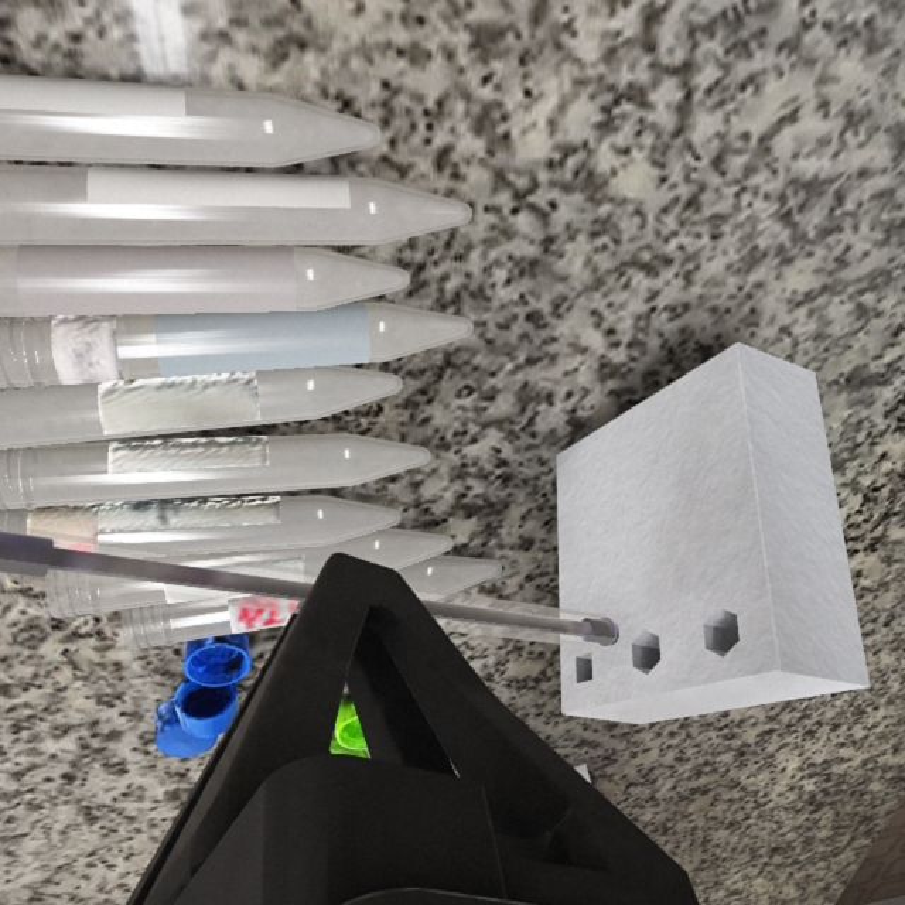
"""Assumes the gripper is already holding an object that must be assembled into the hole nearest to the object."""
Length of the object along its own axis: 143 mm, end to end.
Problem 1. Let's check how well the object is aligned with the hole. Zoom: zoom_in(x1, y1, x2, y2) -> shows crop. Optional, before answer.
zoom_in(460, 510, 720, 770)
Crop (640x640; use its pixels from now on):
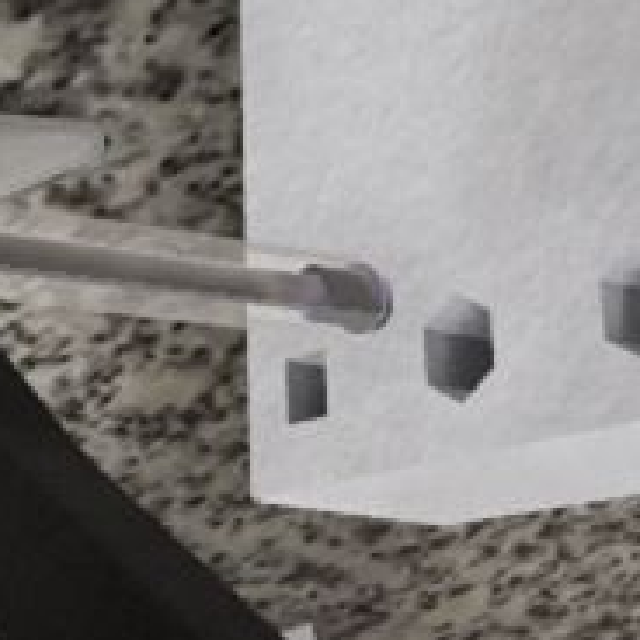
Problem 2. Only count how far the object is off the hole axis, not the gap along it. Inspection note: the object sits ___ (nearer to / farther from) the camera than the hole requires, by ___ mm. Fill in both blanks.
Nearer to, 3 mm
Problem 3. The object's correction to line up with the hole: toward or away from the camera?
Away
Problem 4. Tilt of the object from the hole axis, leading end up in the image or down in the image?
Up
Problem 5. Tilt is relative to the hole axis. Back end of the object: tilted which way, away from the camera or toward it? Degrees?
Toward the camera, 10°
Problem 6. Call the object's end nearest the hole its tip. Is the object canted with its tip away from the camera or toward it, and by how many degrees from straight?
Tip away from the camera, 10°
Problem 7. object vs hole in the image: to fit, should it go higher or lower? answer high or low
low
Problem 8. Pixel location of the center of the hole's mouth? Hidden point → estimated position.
(458, 347)
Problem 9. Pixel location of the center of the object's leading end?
(371, 301)
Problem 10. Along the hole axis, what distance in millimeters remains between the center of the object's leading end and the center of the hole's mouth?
14 mm
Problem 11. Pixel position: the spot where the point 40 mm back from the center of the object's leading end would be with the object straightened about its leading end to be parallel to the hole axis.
(9, 235)
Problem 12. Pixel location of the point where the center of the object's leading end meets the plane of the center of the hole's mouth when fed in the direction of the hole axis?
(481, 321)
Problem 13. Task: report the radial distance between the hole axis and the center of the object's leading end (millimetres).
4 mm
